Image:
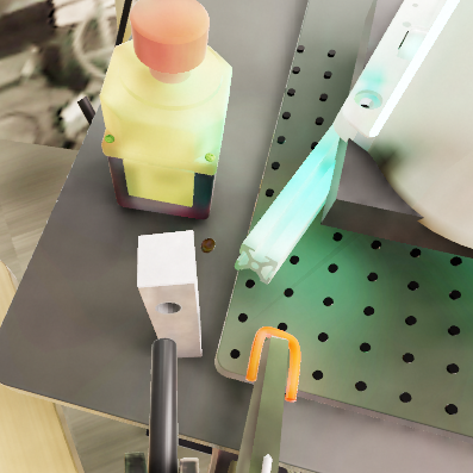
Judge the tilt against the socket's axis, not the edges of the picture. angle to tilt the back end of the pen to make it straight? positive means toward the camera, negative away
-11.7°
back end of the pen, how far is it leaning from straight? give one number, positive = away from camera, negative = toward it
-11.7°
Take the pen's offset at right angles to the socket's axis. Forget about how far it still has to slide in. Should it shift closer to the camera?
No
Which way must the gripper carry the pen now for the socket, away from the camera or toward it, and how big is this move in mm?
Away from the camera, 3 mm.
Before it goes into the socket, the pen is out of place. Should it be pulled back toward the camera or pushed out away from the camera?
Pushed out
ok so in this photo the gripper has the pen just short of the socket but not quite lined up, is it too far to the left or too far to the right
too far to the left
